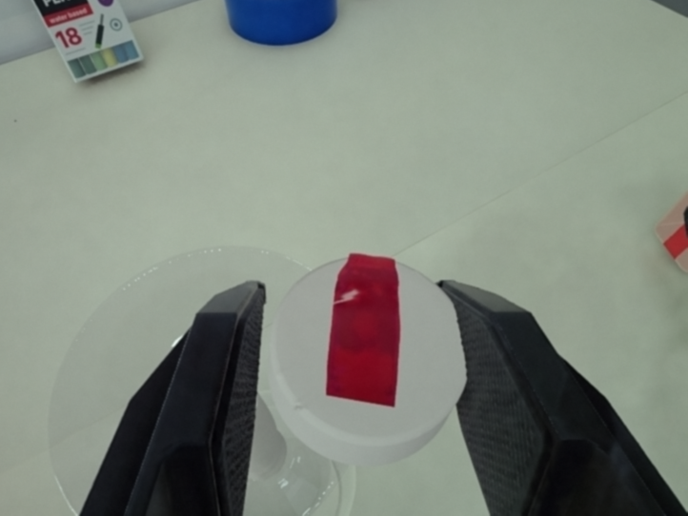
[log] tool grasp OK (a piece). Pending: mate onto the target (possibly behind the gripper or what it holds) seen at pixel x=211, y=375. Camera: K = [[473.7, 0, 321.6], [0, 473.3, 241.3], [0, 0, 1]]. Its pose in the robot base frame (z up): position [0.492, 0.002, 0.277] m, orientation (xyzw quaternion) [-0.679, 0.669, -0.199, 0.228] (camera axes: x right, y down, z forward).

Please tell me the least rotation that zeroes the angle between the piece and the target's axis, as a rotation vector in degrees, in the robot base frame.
[-4, 1, 0]
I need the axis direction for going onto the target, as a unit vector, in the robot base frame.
[0.00, 0.00, -1.00]
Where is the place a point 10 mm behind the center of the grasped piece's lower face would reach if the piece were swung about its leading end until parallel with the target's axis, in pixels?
(364, 345)
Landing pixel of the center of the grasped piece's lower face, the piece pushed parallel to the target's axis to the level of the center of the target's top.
(362, 368)
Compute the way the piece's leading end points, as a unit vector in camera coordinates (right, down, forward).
[-0.03, 0.56, 0.83]
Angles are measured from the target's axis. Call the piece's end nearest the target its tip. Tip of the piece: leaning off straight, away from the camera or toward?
Away
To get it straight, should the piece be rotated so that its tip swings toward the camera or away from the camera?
Toward the camera
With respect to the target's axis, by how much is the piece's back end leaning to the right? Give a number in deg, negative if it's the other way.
3
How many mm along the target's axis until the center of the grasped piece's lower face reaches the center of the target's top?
2.4 mm
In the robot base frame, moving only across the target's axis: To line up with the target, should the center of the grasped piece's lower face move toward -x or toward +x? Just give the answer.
-x
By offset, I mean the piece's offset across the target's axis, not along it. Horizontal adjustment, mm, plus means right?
-31.8 mm
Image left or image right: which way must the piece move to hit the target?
Image left
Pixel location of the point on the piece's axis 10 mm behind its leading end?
(367, 346)
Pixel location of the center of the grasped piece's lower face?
(362, 364)
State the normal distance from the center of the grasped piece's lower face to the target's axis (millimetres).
32.9
